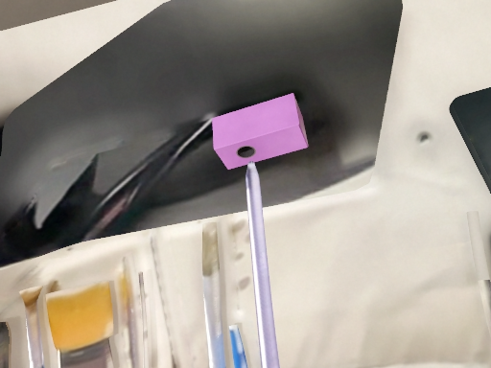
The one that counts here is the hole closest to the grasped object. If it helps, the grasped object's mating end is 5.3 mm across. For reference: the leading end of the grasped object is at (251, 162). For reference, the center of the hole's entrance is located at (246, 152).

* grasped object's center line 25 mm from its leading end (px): (256, 220)
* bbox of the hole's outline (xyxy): [237, 146, 254, 157]
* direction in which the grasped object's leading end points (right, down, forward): [-0.07, -0.83, 0.55]
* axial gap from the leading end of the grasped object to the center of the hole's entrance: 0.0039 m
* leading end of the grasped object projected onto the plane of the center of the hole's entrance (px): (250, 154)
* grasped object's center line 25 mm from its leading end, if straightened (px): (257, 219)

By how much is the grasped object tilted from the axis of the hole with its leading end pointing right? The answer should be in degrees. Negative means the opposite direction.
+1

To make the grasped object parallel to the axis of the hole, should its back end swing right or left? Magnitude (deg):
1 degree right

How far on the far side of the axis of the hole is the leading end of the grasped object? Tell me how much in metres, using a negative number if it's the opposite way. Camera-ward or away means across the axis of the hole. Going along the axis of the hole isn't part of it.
+0.0020

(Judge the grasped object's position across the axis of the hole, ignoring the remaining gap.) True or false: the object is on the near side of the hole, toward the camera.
False

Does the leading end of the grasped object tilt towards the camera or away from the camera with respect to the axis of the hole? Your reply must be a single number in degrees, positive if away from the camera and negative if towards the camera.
-1

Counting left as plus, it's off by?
-1.5 mm

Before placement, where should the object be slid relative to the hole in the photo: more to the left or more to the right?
It should be slid more to the left.
